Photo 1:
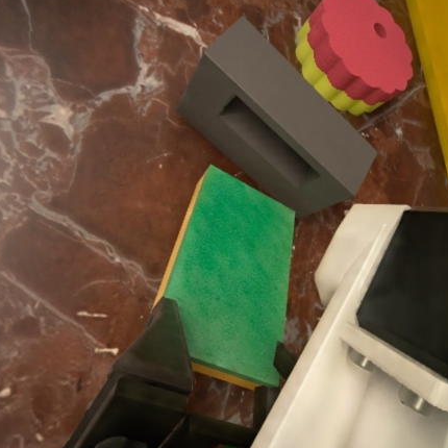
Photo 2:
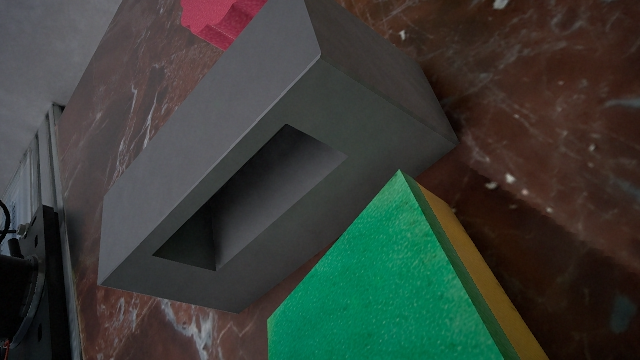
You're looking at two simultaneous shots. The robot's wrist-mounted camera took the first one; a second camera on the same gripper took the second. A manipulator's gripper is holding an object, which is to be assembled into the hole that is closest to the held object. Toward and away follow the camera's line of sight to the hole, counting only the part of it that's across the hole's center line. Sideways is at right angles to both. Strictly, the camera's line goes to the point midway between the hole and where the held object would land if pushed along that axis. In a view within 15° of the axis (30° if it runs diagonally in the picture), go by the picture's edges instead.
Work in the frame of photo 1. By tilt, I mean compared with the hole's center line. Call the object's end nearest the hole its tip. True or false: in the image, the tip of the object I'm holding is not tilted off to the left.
False
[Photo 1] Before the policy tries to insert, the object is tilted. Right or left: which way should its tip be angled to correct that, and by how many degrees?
Right, 16.5 degrees
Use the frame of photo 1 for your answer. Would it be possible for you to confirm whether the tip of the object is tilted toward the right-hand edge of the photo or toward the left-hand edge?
It is tilted toward the left-hand edge.
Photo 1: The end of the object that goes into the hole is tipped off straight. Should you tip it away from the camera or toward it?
toward
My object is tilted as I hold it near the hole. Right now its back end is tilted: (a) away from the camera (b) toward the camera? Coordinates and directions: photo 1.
b
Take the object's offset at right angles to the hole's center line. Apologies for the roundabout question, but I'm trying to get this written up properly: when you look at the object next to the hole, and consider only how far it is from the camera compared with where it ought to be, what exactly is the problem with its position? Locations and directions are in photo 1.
It's too far from the camera
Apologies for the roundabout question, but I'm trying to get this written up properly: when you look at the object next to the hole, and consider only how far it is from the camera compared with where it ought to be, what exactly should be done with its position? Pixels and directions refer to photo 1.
Move it closer to the camera
